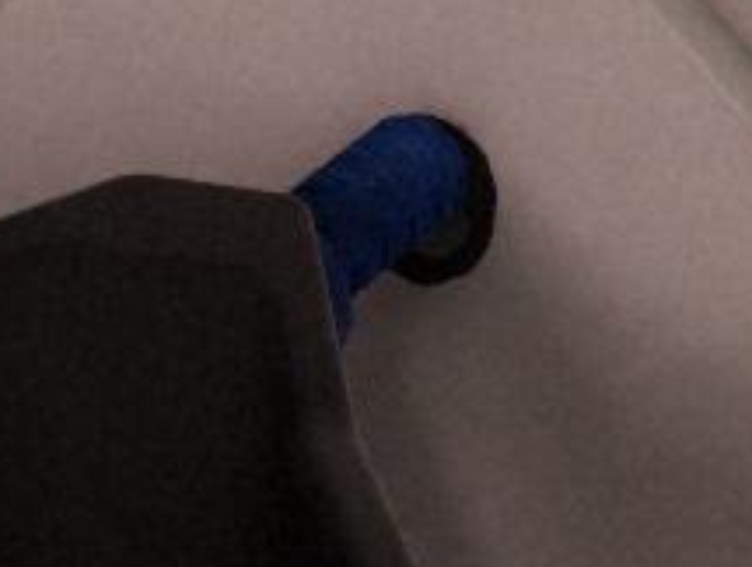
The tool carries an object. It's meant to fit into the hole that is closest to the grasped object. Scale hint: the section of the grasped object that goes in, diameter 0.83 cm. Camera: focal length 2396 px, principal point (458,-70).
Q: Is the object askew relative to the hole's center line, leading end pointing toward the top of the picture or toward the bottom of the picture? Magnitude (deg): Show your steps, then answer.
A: Leading end at (418,165)
10 mm back along its center line: (347,222)
If it were straight, that would be at (334,188)
The difference has a component of 36.9 px toward the bottom of the picture
At about 14.67 px/mm, that's 36.9 / 14.67 = 2.5 mm
Its back end leans asin(2.5 / 10) = 14° that way, so its leading end points toward the top of the picture
Final answer: Up, 14°
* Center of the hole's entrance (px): (423,199)
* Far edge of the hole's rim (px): (377,212)
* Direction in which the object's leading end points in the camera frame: [0.47, -0.31, 0.83]
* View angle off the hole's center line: 37°
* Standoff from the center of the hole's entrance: 2.3 mm
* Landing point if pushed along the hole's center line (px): (436,160)
